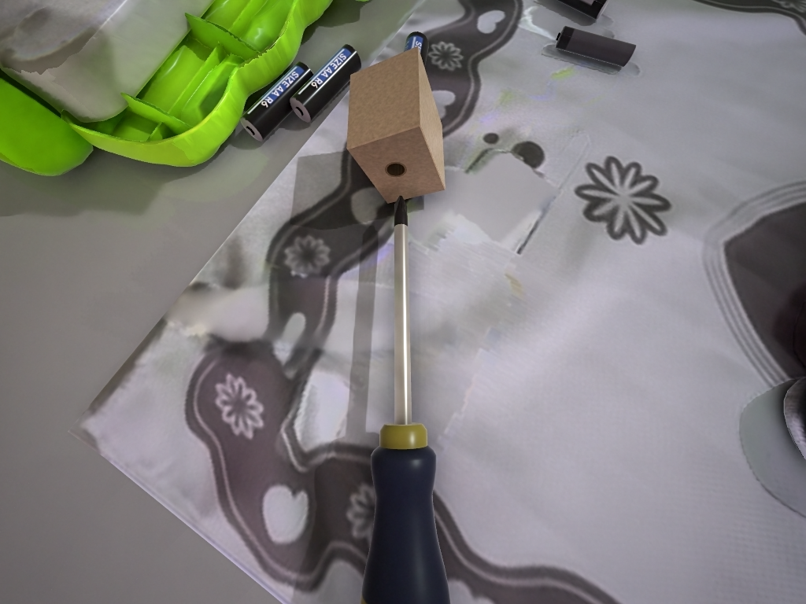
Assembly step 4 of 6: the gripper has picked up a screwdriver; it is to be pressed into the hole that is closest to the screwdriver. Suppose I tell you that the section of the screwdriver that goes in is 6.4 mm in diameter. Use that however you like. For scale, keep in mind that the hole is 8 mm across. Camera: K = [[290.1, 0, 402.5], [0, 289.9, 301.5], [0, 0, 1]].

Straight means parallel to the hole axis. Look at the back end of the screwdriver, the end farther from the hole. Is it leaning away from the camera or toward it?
Toward it
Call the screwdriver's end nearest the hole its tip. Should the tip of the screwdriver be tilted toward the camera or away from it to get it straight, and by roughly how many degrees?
Toward the camera, 3°
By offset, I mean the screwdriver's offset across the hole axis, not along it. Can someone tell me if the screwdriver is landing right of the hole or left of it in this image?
It's landing right of it.
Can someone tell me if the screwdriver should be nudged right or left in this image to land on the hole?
It should be nudged left.
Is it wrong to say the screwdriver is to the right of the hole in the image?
No
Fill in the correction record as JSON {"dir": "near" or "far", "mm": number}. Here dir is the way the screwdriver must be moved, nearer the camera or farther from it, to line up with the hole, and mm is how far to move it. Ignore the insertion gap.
{"dir": "near", "mm": 8.9}
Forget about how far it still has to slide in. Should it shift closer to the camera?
Yes
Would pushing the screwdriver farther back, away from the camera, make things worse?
Yes
